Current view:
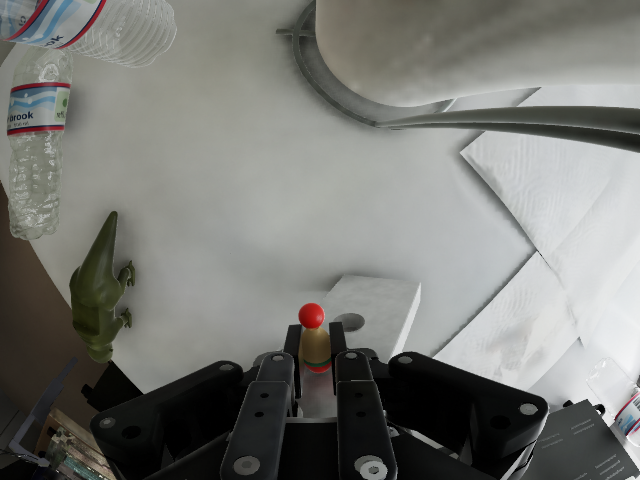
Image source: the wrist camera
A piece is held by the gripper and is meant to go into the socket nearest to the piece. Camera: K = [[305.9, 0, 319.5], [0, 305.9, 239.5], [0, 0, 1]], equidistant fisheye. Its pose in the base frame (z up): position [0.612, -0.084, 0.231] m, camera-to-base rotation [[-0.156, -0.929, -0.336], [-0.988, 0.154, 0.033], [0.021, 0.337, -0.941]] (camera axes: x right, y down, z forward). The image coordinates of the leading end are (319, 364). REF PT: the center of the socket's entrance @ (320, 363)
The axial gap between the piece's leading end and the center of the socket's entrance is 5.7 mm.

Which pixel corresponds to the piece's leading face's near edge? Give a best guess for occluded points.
(321, 374)

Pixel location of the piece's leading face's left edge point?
(306, 366)

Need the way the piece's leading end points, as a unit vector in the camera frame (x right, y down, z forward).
[0.10, 0.87, 0.48]

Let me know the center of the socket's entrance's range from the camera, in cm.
17.1 cm

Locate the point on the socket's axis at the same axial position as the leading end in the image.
(318, 355)

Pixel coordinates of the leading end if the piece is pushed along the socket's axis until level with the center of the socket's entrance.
(320, 372)

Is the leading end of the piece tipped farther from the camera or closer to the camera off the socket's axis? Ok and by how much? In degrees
Farther, 9°

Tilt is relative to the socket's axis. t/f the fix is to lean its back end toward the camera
false

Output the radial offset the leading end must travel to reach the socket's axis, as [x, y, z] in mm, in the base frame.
[0.0, 0.2, -7.1]

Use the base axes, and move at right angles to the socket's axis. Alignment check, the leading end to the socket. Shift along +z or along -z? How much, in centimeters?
-z, 0.71 cm

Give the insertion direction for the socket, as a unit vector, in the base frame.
[-1.00, 0.04, 0.00]

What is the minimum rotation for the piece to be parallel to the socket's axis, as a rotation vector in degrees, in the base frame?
[0, 9, 1]

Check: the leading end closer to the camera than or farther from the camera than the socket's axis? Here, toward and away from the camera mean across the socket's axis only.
Closer

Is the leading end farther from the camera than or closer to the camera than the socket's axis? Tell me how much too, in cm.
Closer, 0.71 cm
